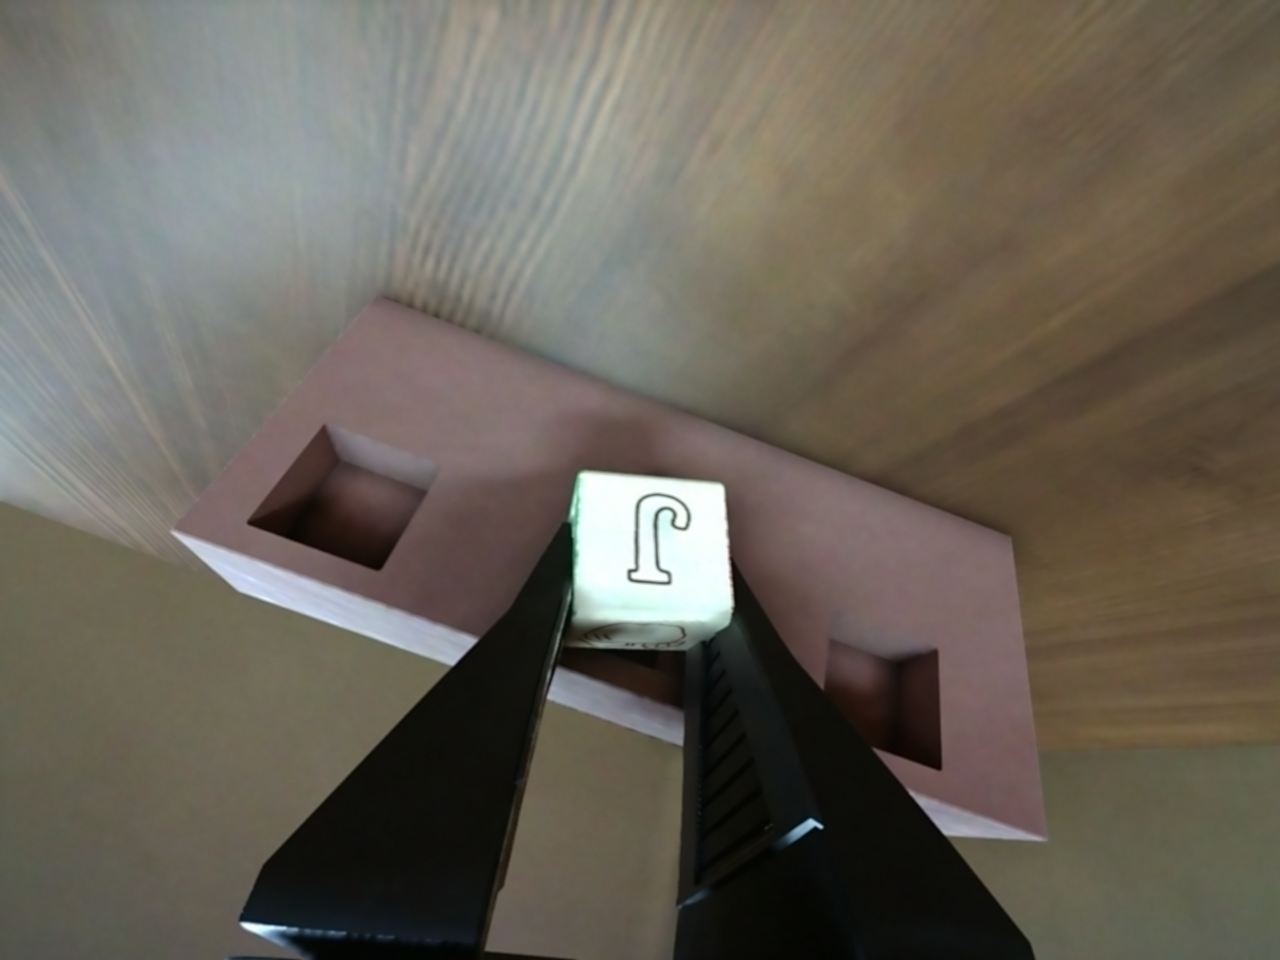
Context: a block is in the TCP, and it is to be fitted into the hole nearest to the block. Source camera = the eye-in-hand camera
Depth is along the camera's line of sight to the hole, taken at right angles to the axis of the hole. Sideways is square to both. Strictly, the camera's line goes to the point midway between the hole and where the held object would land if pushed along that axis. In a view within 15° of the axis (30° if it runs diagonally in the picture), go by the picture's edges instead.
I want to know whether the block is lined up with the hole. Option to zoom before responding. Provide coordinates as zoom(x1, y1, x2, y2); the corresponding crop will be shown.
zoom(510, 420, 830, 740)
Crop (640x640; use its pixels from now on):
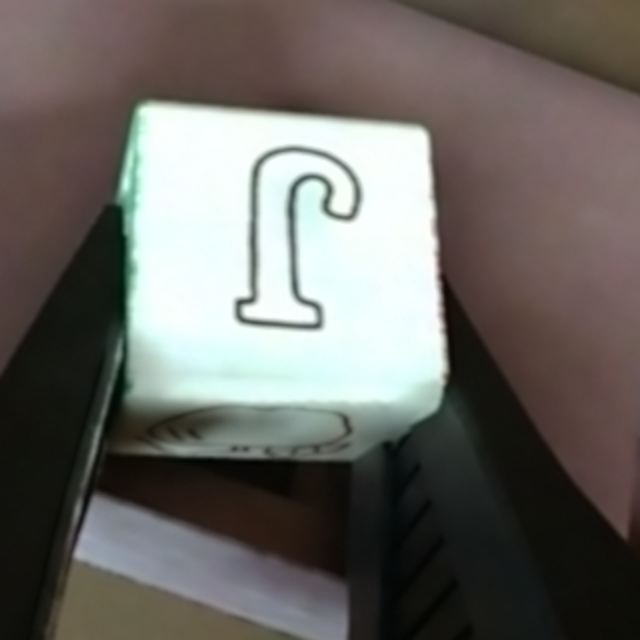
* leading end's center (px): (235,330)
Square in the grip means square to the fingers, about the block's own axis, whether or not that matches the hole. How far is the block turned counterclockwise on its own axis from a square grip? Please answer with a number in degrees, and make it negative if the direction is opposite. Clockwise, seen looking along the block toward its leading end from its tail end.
7
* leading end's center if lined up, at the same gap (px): (234,331)
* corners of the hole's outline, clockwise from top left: (147,194), (373,277), (316,509), (60,418)
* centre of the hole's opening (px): (227,342)
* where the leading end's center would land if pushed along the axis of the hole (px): (228,342)
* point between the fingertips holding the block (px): (264,267)
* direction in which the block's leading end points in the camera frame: [-0.20, 0.45, 0.87]
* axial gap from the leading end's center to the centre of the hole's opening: 4 mm
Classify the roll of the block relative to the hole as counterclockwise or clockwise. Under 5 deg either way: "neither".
counterclockwise
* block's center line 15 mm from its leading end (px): (260,291)
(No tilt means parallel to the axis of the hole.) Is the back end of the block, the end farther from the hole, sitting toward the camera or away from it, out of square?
Toward the camera
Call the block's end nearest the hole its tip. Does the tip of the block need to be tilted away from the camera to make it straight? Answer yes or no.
no
